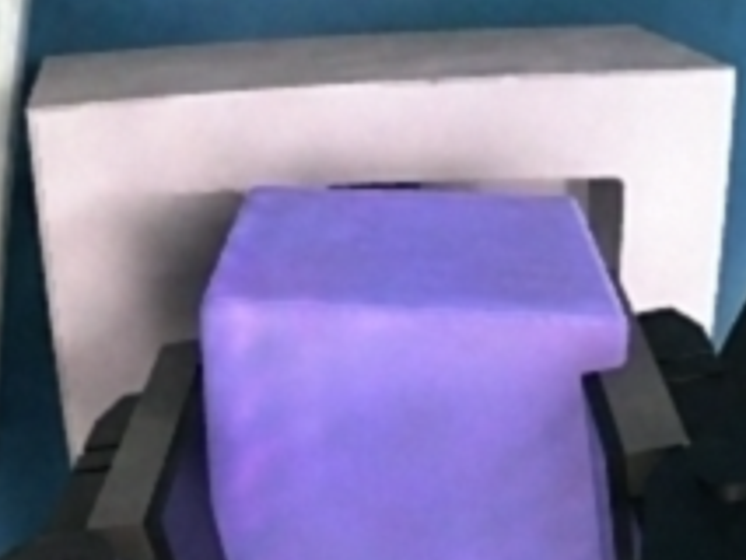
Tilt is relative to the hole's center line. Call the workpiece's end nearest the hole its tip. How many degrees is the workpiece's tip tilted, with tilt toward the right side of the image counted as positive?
13°
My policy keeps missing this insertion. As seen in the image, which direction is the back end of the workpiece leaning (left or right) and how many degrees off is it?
Left, 13 degrees
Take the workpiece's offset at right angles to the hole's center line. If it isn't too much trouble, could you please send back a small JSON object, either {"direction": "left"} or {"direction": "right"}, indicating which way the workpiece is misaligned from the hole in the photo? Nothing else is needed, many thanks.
{"direction": "left"}
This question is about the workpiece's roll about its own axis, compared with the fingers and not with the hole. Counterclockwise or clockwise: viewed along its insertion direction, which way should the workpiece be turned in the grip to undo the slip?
It should be turned counterclockwise in the grip.
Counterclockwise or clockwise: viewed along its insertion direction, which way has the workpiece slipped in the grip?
It has slipped clockwise in the grip.
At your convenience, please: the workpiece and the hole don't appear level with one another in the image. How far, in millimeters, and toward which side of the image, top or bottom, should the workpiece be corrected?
Toward the bottom, 2 mm
